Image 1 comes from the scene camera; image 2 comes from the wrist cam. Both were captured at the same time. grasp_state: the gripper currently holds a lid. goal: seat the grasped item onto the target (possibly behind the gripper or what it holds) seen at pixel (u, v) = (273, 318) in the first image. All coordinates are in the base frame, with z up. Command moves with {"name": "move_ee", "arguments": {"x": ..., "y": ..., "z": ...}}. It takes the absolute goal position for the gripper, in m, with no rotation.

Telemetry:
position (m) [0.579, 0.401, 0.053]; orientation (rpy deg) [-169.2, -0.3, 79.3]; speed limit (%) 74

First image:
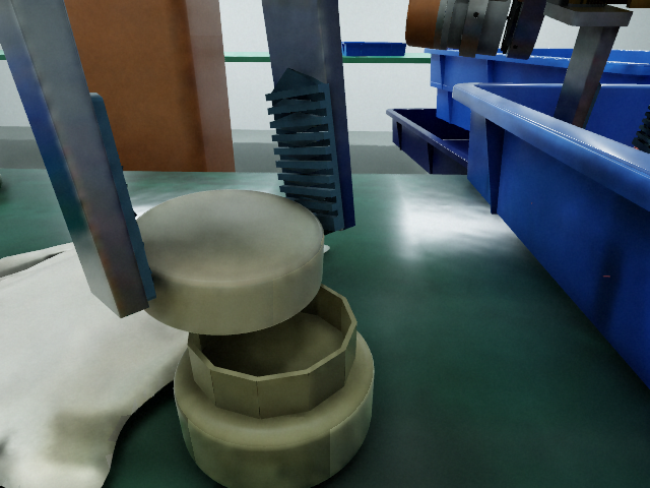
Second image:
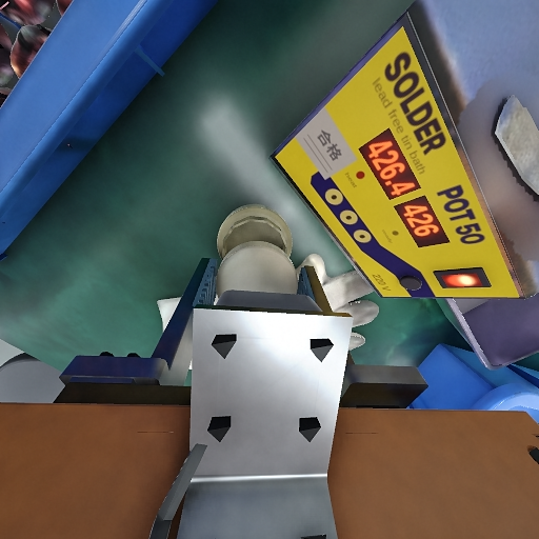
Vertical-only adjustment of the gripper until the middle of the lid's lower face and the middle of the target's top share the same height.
{"name": "move_ee", "arguments": {"x": 0.579, "y": 0.401, "z": 0.044}}
